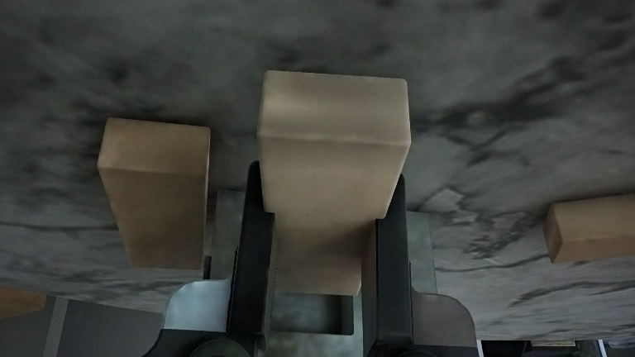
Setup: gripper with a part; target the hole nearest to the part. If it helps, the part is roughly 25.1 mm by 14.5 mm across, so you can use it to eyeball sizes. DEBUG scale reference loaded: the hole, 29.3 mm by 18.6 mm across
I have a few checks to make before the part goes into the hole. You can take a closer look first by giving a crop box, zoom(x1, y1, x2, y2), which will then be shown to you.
zoom(170, 27, 500, 357)
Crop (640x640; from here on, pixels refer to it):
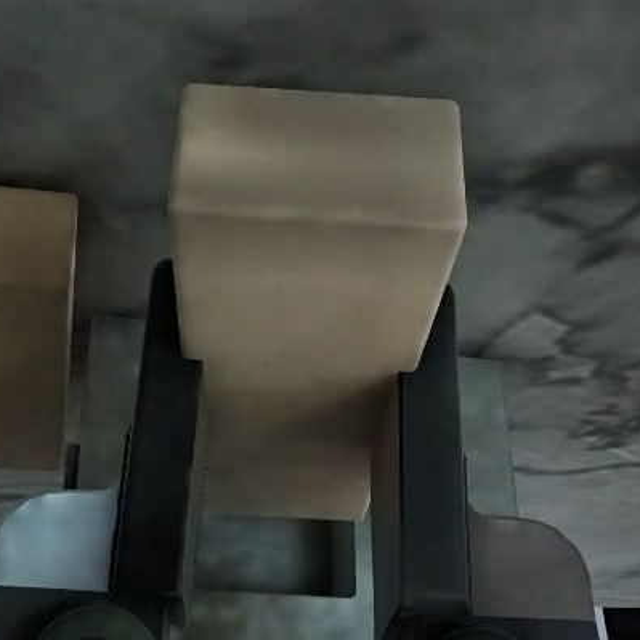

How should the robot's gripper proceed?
Tilt the part's tail end 10° right and 3° down in the image, pivoting on its leading end. Twist it 2° counterclockwise, as seen from its tail end. Move the part 7 mm down in the image. Then push it straight in.

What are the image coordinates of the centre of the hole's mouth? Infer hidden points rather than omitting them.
x=264, y=531

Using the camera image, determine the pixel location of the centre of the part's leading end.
x=281, y=472

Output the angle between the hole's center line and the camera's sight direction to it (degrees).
19°

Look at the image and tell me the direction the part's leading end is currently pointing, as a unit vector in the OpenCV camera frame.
[-0.05, 0.53, 0.85]

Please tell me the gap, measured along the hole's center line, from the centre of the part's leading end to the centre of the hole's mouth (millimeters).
7 mm

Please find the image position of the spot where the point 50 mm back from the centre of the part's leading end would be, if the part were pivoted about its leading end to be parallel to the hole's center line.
x=385, y=330

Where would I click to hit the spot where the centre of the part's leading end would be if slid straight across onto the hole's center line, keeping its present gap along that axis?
x=274, y=519

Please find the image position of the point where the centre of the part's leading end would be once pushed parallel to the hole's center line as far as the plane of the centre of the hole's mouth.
x=272, y=486

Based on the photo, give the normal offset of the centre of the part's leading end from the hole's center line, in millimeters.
7 mm
